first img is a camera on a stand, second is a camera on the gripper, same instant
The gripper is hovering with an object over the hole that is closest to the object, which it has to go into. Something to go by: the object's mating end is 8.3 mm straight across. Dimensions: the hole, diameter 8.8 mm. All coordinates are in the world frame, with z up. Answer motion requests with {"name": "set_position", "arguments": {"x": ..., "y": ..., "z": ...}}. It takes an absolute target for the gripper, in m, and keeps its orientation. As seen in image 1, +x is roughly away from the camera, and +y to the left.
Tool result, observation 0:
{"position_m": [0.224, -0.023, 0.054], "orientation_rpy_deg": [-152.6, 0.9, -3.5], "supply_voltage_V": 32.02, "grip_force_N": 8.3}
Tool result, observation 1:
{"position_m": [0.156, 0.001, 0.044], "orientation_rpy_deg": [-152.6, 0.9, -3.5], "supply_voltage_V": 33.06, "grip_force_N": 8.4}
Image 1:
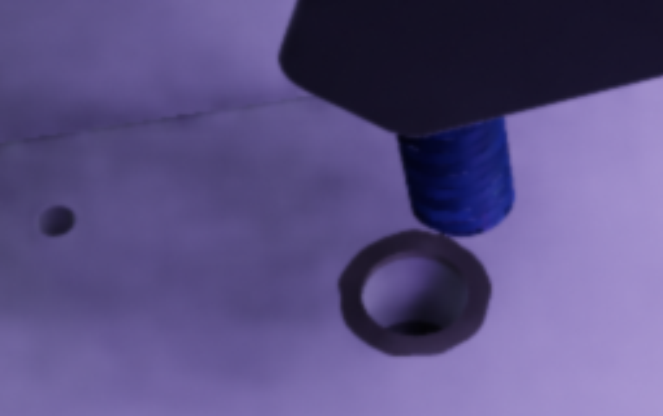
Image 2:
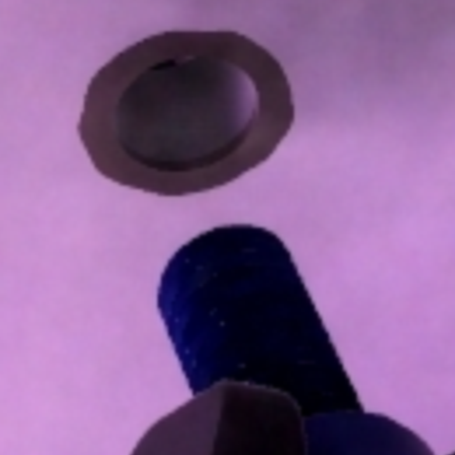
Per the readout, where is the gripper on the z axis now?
0.044 m

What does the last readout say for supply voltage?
33.06 V

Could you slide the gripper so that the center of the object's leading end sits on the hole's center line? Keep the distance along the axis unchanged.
{"name": "set_position", "arguments": {"x": 0.154, "y": 0.005, "z": 0.044}}
